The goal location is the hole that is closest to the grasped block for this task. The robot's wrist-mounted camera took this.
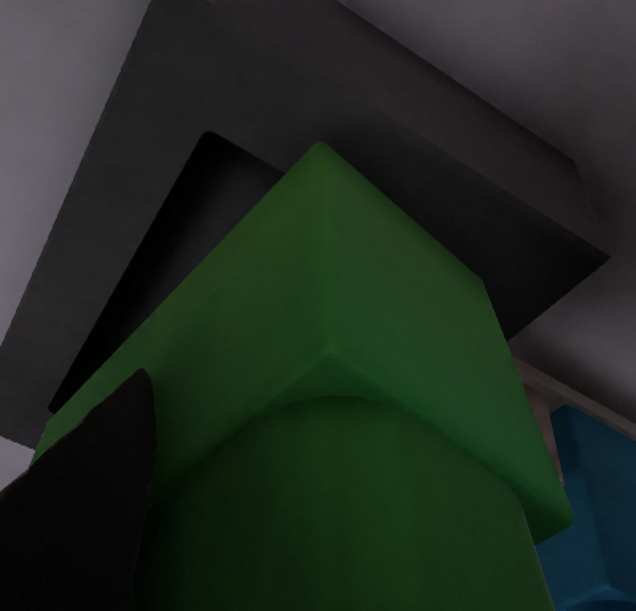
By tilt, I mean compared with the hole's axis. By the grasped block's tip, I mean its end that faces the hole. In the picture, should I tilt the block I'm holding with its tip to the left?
No

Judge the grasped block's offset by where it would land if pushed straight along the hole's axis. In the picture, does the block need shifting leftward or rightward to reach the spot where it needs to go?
It needs shifting leftward.

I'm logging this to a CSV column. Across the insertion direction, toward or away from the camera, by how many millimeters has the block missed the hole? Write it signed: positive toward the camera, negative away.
5.9

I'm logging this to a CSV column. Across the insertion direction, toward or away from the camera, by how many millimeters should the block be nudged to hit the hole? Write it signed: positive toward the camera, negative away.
-5.9

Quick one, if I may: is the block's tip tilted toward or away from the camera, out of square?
Away

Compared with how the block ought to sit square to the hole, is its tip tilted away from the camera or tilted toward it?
Away from the camera

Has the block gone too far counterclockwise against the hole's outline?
No
